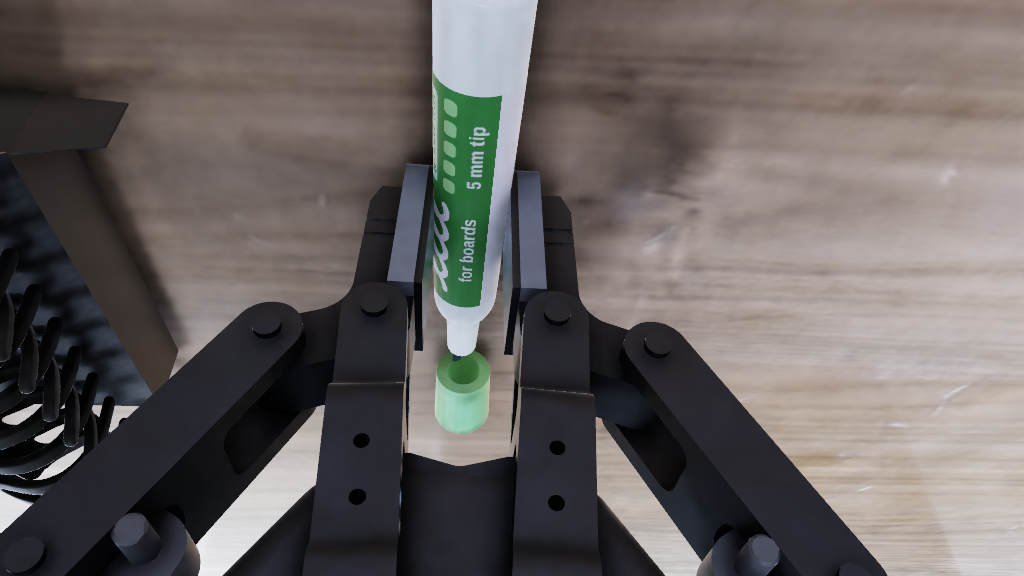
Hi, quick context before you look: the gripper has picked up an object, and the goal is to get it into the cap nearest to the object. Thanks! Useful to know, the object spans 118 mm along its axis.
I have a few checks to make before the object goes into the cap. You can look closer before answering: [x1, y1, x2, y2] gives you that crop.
[370, 310, 500, 440]
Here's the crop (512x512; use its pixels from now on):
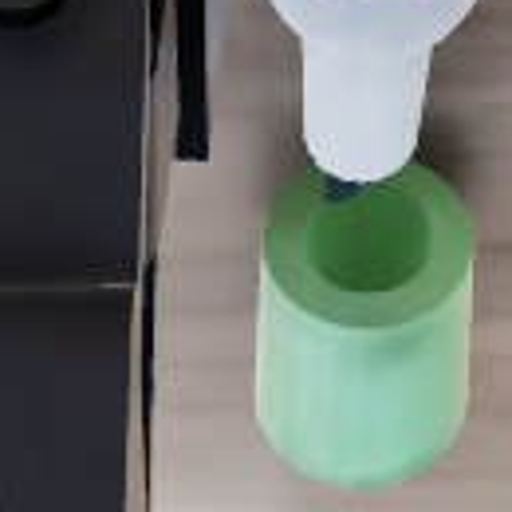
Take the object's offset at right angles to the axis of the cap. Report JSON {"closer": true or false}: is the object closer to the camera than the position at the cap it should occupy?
{"closer": false}
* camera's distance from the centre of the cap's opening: 21.9 cm
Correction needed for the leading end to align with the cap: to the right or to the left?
right
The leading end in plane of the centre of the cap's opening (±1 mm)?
no
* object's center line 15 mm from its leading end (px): (353, 75)
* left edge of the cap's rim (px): (302, 235)
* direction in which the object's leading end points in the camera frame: [-0.09, 0.62, 0.78]
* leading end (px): (345, 193)
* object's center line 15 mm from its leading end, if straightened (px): (349, 73)
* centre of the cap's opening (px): (367, 237)
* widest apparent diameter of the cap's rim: 129 px
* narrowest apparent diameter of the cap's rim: 108 px
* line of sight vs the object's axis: 33°
